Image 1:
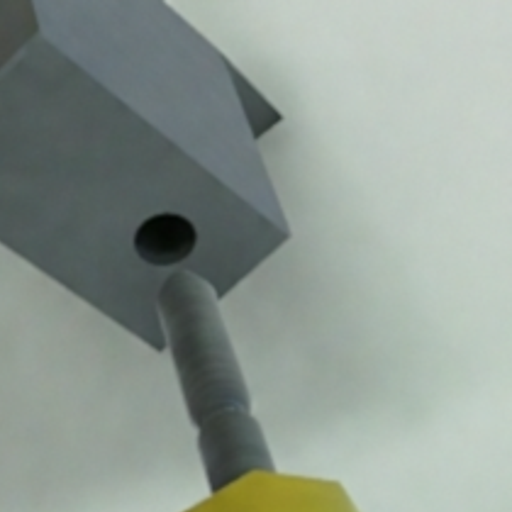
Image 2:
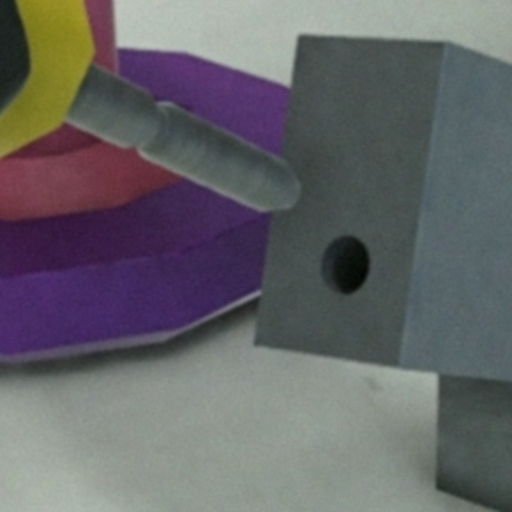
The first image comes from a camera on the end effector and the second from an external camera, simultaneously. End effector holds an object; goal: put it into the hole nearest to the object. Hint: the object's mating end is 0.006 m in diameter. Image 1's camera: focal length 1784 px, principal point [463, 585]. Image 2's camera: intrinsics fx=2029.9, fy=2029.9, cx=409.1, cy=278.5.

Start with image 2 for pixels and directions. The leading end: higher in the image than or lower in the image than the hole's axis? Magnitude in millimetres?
7 mm higher

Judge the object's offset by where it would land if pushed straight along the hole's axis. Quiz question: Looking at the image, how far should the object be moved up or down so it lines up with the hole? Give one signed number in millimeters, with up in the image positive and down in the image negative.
-7 mm

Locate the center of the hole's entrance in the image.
[345, 265]

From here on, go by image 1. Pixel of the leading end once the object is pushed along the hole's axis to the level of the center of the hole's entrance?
[149, 184]

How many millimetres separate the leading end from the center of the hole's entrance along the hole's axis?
18 mm

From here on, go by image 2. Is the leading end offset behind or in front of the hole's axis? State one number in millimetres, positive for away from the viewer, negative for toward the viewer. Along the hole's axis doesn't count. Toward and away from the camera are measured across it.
-4

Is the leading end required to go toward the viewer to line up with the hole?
No

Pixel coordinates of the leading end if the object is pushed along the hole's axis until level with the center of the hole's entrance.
[380, 213]

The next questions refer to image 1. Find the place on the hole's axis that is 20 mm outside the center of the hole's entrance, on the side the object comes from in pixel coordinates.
[200, 351]

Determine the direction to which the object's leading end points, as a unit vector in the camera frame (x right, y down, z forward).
[-0.27, -0.60, 0.75]

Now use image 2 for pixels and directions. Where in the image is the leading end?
[288, 193]

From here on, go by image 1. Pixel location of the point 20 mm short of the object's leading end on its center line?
[212, 385]

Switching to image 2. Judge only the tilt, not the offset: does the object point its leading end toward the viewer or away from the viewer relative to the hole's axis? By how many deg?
4 deg away

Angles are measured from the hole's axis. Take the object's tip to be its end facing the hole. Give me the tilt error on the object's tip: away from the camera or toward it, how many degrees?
Away from the camera, 4°

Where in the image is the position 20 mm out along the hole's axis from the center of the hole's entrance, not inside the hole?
[239, 246]

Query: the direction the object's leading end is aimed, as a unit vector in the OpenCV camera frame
[0.46, 0.21, 0.86]

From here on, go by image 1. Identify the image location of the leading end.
[180, 283]

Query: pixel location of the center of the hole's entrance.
[165, 239]

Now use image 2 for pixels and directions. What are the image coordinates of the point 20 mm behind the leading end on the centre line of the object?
[185, 143]

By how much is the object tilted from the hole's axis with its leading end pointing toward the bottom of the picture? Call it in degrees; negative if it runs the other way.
8

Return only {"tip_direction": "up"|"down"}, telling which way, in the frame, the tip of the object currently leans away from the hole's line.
{"tip_direction": "down"}

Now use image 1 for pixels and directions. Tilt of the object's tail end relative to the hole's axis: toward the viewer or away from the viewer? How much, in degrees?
9 deg toward

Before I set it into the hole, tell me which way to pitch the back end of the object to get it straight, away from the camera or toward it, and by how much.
Away from the camera by 9°
